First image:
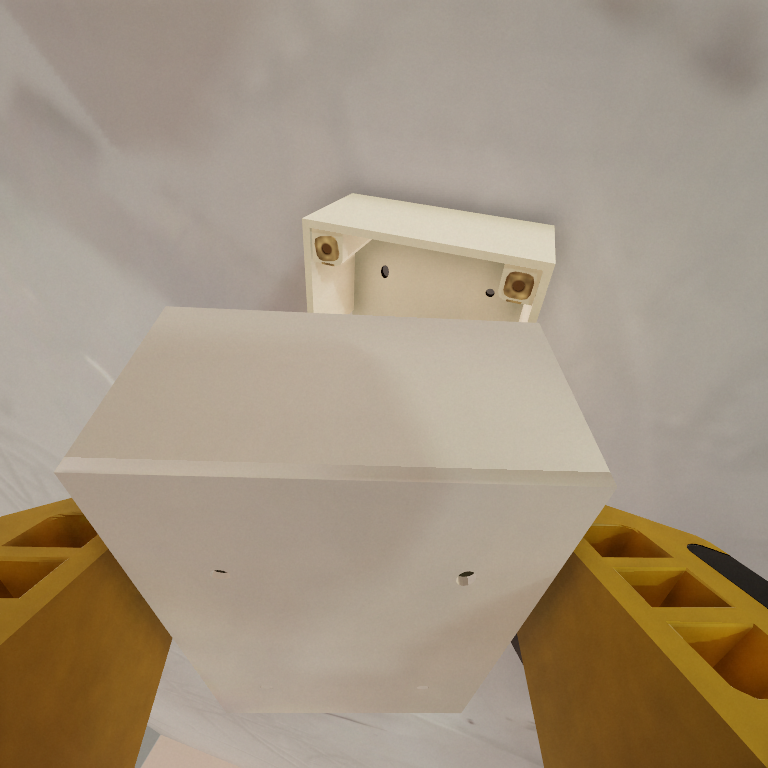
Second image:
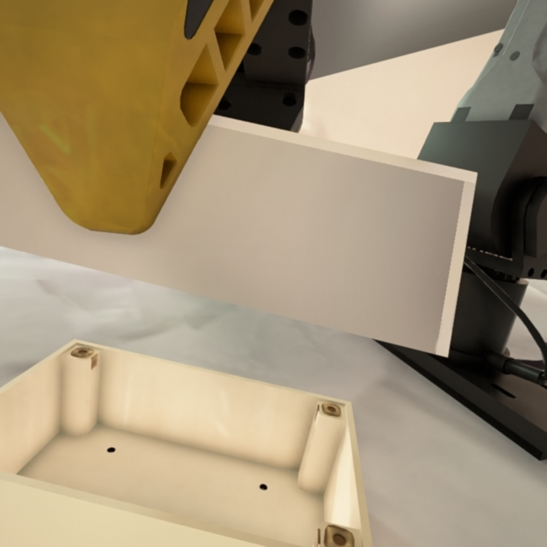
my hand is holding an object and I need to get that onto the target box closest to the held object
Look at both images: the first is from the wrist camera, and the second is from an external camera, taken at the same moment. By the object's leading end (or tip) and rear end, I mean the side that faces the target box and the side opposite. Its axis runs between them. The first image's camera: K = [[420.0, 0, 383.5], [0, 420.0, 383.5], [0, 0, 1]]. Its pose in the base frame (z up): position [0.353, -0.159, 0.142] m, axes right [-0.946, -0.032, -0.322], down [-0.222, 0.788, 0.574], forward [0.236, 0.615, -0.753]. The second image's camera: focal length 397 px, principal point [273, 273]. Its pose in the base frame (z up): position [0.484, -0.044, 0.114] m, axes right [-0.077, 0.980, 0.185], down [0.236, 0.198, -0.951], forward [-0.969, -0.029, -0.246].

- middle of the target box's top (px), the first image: [401, 400]
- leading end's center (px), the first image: [353, 494]
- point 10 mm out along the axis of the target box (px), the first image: [392, 419]
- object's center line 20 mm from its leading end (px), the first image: [349, 568]
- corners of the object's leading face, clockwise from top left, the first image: [165, 306], [539, 322], [446, 588], [253, 586]
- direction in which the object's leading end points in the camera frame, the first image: [-0.01, -0.65, 0.76]
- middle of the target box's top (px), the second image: [180, 421]
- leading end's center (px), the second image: [199, 294]
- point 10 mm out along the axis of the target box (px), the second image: [184, 392]
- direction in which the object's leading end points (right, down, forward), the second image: [-0.24, 0.97, -0.09]
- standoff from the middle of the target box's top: 0.0414 m
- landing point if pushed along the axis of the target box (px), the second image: [180, 423]
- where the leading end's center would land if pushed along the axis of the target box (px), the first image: [398, 400]

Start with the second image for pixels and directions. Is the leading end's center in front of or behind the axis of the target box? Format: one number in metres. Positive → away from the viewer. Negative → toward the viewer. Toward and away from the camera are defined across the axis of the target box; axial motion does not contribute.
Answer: -0.0009

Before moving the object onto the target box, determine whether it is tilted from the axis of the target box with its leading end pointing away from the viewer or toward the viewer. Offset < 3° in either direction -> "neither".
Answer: toward

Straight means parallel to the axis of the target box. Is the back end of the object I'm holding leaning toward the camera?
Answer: No.

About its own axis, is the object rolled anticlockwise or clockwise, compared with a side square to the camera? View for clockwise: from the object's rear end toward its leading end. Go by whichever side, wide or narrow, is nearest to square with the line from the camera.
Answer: clockwise

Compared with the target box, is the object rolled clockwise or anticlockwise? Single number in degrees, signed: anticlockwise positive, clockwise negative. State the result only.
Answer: 0

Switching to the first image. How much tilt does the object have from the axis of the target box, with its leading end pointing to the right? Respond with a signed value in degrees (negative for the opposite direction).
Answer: -19

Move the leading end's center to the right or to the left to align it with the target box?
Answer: right

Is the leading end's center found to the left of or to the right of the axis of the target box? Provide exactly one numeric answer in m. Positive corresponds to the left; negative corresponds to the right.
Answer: 0.0008
